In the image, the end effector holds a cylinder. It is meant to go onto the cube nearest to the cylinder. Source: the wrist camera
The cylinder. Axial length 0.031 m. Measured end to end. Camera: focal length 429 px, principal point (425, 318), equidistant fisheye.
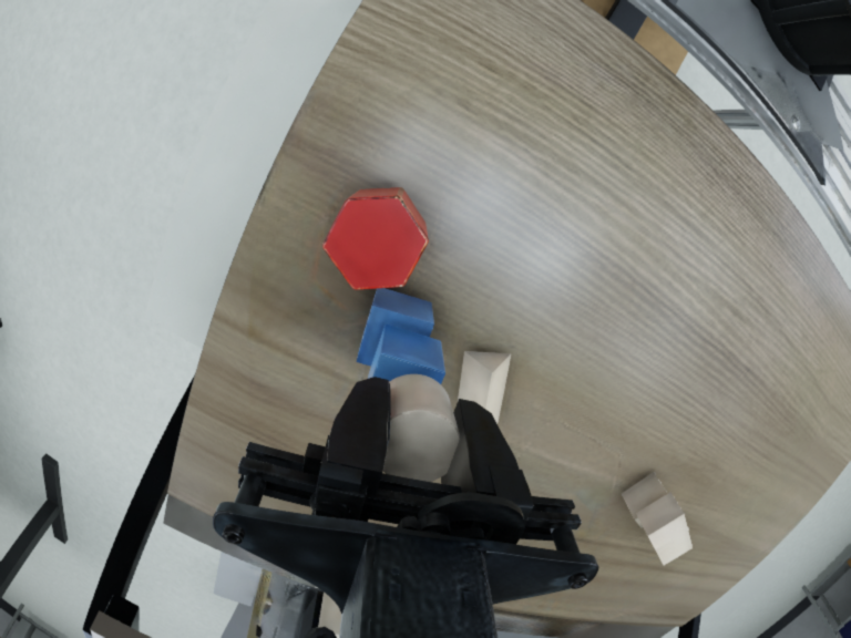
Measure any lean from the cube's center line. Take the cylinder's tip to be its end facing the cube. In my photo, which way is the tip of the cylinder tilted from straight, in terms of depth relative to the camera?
Away from the camera
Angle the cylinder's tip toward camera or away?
toward
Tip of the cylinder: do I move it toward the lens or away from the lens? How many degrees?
Toward the lens, 7°
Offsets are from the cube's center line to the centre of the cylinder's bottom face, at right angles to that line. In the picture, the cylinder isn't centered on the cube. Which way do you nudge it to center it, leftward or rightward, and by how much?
Leftward, 4.1 mm
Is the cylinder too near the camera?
No
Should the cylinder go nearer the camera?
Yes
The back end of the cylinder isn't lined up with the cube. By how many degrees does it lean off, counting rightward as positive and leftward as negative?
+3°
